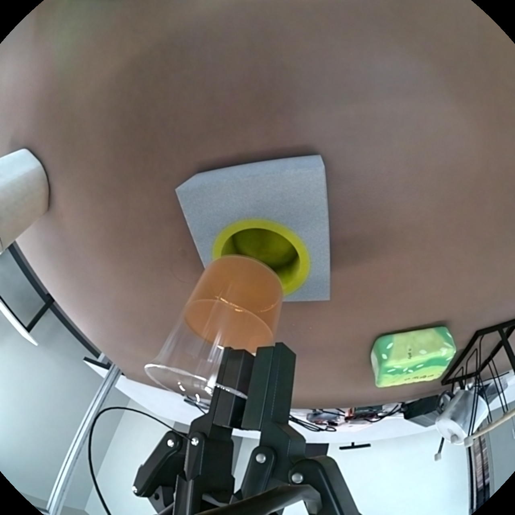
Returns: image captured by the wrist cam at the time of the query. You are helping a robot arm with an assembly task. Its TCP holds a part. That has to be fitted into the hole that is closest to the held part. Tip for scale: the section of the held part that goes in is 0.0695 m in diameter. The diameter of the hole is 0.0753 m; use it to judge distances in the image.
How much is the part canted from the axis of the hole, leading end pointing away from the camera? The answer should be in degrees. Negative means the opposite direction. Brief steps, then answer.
If it were straight, the part would be seen about 45° from end-on
It's seen about 49° from end-on
Its rear end leans 49 - 45 = 4° away from the camera, so its leading end points towards the camera
Final answer: -4
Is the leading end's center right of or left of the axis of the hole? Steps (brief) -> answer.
Leading end at (243, 284), hole at (259, 263)
Gap along the axis ≈ 28.9 mm
Pushed straight in, it lands at (250, 263)
Its miss has a component of 8.7 px left
Scale that way ≈ 1.07 px/mm
Offset = 8.7 / 1.07 = 8.1 mm
Final answer: Left
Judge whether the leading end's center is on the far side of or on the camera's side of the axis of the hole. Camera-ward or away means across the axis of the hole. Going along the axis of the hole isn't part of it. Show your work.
Leading end at (243, 284), hole at (259, 263)
Gap along the axis ≈ 28.9 mm
Pushed straight in, it lands at (250, 263)
Its miss has a component of 2.4 px away from the camera
Scale that way ≈ 0.83 px/mm
Offset = 2.4 / 0.83 = 2.9 mm
Final answer: Far side
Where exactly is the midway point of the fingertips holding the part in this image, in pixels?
(258, 357)
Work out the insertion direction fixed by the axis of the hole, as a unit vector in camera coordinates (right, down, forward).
[0.18, -0.59, 0.79]
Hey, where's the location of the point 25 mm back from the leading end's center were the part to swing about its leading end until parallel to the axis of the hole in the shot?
(236, 306)
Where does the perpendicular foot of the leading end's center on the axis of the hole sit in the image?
(253, 284)
